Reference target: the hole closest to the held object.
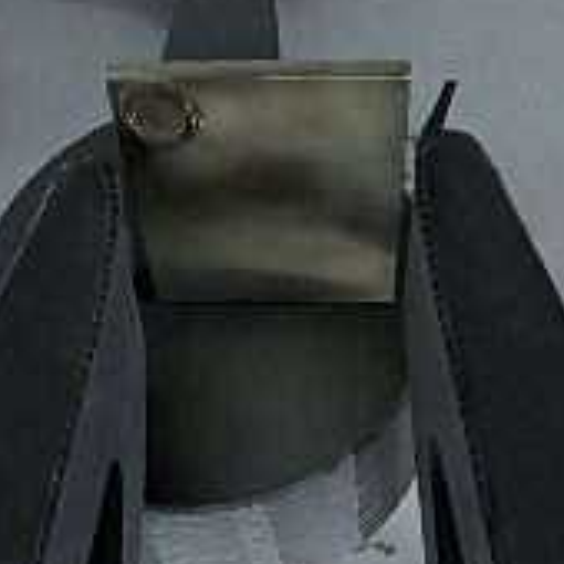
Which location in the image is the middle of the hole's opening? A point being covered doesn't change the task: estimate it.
[198, 284]

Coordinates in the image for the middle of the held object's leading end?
[276, 297]

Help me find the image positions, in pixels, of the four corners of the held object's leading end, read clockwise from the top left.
[161, 290], [392, 288], [392, 303], [160, 306]

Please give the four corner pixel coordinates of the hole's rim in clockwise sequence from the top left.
[72, 265], [332, 265], [331, 304], [66, 302]

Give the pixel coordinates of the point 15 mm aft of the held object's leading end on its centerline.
[257, 196]

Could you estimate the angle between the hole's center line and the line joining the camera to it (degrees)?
30

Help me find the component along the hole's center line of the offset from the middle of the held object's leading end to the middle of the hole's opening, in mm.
1.1

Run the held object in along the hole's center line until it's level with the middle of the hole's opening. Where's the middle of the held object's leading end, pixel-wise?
[277, 304]

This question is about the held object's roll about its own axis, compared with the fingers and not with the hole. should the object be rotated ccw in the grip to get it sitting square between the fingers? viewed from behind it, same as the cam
yes

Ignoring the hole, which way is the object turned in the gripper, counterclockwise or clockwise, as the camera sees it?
It's turned clockwise in the gripper.

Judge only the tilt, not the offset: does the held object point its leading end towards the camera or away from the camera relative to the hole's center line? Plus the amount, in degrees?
1° away

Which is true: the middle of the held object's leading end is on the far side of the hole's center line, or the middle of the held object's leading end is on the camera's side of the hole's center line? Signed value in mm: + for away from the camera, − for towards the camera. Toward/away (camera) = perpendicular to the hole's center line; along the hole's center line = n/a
-3.4

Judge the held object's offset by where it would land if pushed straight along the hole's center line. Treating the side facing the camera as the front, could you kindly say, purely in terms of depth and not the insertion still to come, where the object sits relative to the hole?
In front of it

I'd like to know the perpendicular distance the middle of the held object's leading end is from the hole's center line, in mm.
6.7
